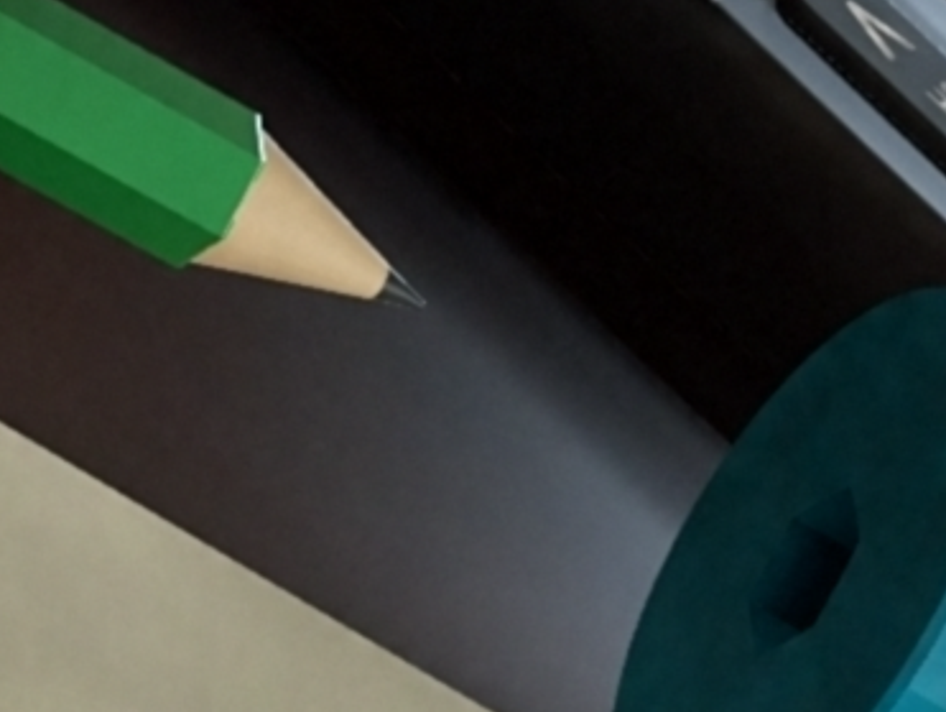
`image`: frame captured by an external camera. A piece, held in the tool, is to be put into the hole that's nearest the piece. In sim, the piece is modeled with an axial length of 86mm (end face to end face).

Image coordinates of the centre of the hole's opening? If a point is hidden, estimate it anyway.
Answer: [803, 571]
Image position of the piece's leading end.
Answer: [422, 306]
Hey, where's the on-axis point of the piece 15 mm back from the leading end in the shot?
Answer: [150, 153]
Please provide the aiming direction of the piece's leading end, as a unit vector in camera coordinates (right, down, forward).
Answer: [0.80, 0.45, 0.39]
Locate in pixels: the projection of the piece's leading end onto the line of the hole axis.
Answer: [400, 333]
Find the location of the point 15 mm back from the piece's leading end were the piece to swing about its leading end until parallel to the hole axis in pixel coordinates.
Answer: [154, 147]
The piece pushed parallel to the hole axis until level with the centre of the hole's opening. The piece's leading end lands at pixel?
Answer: [825, 544]
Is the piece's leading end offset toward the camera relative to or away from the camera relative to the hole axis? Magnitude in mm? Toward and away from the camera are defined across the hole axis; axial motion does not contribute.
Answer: 0.6 mm toward
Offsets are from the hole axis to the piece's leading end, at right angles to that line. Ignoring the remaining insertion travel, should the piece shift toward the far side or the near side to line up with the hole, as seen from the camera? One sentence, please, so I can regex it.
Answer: It should shift toward the far side.
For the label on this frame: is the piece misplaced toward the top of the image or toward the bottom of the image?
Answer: Top
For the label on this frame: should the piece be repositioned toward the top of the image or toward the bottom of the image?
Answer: Bottom
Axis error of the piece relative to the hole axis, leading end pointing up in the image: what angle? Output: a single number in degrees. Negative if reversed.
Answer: 1.1
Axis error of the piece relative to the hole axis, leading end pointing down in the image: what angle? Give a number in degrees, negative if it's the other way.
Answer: -1.1
